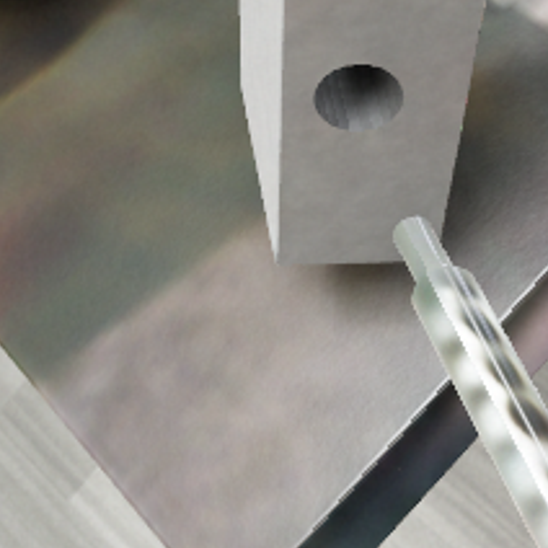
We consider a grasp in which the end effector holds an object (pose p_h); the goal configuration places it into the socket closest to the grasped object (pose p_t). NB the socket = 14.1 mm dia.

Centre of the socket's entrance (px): [359, 98]
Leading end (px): [411, 231]
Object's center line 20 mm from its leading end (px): [461, 325]
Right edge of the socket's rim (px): [403, 91]
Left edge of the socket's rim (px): [314, 106]
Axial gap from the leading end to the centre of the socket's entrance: 28.4 mm
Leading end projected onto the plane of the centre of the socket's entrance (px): [377, 94]
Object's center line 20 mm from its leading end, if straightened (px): [438, 337]
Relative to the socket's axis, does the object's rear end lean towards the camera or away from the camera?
Towards
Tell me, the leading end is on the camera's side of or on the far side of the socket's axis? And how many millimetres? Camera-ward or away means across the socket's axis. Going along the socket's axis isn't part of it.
0.2 mm to the camera's side
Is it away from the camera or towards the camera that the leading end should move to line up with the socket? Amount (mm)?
0.2 mm away
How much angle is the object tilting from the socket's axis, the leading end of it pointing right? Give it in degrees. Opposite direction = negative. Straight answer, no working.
-11
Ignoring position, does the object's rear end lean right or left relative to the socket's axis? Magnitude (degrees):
11 degrees right
